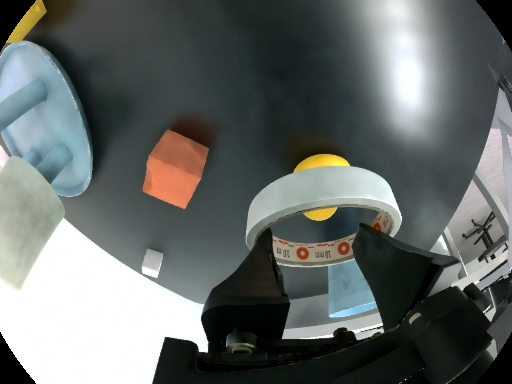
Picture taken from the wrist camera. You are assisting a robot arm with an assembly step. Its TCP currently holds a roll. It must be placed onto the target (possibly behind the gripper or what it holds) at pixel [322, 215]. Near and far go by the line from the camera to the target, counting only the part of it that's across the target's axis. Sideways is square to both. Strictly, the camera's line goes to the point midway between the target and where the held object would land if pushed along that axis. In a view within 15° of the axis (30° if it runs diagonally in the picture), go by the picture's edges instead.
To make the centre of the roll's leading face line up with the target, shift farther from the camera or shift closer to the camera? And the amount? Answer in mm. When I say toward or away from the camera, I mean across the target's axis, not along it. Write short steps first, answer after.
Leading end at [321, 217], target at [322, 215]
Gap along the axis ≈ 5.8 mm
Pushed straight on, it lands at [320, 210]
Its miss has a component of 5.9 px closer to the camera
Scale that way ≈ 0.93 px/mm
Offset = 5.9 / 0.93 = 6.3 mm
Answer: 6.3 mm farther
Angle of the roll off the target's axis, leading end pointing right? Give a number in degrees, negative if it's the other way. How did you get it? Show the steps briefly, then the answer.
Leading end at [321, 217]
10 mm back along its center line: [323, 232]
If it were straight, that would be at [325, 231]
The difference has a component of 1.5 px left
At about 1.71 px/mm, that's 1.5 / 1.71 = 0.9 mm
Its rear end leans asin(0.9 / 10) = 5° that way, so its leading end points right
Answer: 5
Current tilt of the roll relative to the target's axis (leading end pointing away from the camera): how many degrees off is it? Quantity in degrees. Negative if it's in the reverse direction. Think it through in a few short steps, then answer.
Leading end at [321, 217]
10 mm back along its center line: [323, 232]
If it were straight, that would be at [325, 231]
The difference has a component of 0.7 px farther from the camera
At about 0.88 px/mm, that's 0.7 / 0.88 = 0.8 mm
Its rear end leans asin(0.8 / 10) = 5° that way, so its leading end points closer to the camera
Answer: -5
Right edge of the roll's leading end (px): [391, 203]
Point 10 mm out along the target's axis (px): [325, 228]
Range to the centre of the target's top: 13.3 cm
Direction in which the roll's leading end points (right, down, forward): [0.06, -0.78, 0.62]
